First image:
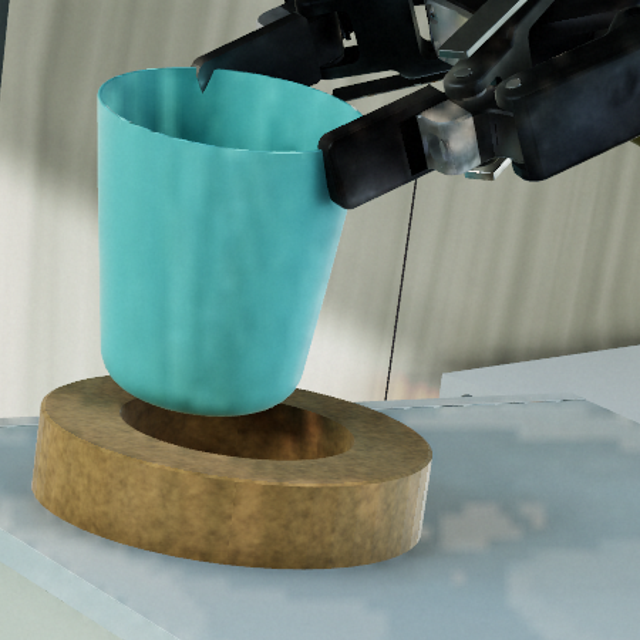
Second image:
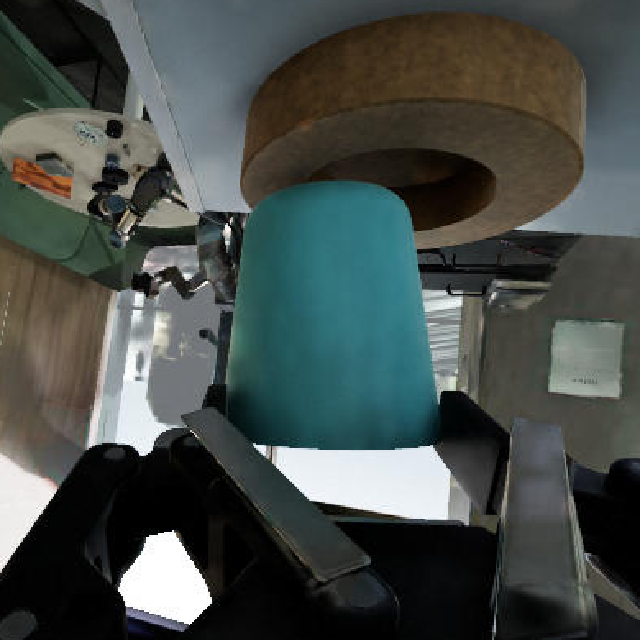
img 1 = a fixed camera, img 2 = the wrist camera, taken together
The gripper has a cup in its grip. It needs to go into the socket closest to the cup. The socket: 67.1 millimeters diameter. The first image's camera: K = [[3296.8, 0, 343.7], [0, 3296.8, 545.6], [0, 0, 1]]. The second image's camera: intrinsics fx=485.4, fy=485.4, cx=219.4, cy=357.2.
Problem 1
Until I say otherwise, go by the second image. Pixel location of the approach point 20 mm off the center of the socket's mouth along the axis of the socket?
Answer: (387, 251)
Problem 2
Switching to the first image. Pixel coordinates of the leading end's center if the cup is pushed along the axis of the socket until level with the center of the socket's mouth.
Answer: (196, 401)
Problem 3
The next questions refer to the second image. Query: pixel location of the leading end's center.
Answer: (324, 203)
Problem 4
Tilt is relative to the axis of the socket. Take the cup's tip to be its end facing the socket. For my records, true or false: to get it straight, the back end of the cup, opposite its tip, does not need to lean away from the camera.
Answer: True
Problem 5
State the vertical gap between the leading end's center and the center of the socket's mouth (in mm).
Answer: 4.0
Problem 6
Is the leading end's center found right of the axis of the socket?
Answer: No
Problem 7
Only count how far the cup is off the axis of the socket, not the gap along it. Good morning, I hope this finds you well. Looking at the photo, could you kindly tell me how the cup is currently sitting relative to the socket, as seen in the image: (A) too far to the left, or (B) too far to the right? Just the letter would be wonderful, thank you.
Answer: A
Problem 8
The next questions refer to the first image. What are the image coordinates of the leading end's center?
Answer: (198, 388)
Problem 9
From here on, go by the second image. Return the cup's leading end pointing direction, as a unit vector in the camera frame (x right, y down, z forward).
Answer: [0.00, -1.00, 0.05]
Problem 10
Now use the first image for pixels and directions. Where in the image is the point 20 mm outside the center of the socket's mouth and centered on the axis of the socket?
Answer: (246, 357)
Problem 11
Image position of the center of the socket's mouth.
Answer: (237, 425)
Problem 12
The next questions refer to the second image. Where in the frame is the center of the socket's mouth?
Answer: (392, 198)
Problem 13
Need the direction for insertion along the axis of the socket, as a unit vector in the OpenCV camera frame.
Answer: [0.11, -0.99, 0.11]
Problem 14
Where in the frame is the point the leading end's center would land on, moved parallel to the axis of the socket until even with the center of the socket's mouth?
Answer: (325, 192)
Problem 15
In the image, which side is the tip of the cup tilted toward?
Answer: Left
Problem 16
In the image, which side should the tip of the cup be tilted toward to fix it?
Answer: Right
